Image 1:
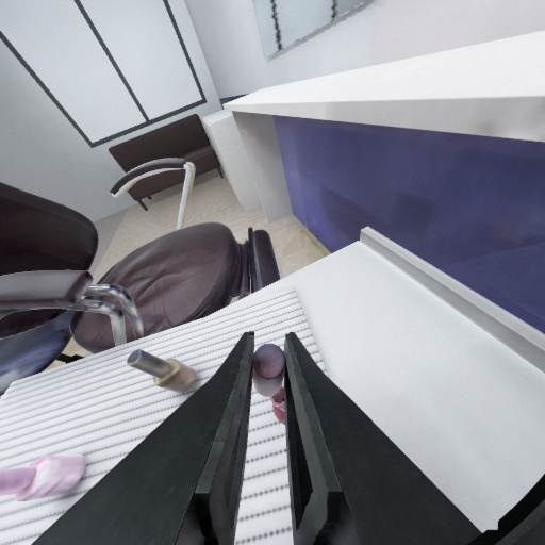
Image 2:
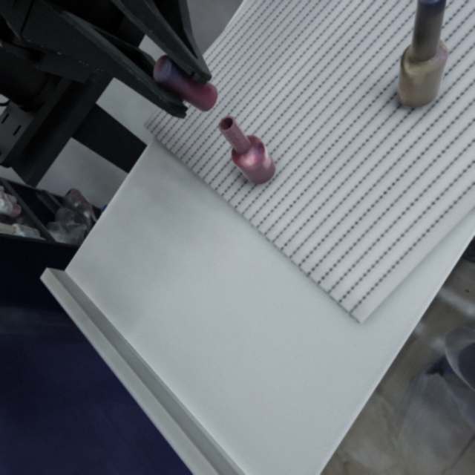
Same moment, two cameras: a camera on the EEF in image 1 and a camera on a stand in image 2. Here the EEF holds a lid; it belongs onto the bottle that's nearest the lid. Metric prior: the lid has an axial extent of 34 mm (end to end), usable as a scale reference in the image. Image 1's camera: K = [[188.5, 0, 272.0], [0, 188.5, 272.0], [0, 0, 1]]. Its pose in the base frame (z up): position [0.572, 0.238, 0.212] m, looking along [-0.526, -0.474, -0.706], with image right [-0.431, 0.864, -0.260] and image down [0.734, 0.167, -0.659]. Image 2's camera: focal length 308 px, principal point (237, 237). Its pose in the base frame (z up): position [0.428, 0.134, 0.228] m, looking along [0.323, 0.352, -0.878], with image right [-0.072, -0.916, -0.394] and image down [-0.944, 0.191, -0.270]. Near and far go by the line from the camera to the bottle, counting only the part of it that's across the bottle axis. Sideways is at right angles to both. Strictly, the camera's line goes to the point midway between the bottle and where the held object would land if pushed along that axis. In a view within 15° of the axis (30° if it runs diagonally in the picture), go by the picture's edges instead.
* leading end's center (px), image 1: (267, 379)
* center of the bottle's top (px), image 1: (279, 395)
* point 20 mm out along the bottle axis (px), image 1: (270, 388)
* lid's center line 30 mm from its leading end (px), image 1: (269, 362)
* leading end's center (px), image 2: (208, 98)
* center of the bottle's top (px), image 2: (226, 123)
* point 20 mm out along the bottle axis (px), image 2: (212, 104)
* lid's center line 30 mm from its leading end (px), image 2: (166, 72)
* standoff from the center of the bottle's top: 27.2 mm
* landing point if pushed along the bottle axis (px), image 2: (228, 126)
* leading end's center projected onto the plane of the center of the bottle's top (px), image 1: (279, 390)
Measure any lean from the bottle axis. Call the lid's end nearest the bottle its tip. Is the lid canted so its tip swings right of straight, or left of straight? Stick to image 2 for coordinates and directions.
Right
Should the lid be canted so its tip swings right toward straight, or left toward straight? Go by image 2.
Left
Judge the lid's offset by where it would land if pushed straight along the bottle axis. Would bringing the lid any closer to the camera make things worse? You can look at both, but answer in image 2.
Yes
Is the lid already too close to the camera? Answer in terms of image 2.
Yes
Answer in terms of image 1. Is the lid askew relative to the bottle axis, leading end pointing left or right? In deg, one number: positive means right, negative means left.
-17
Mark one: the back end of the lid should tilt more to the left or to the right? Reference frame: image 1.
left
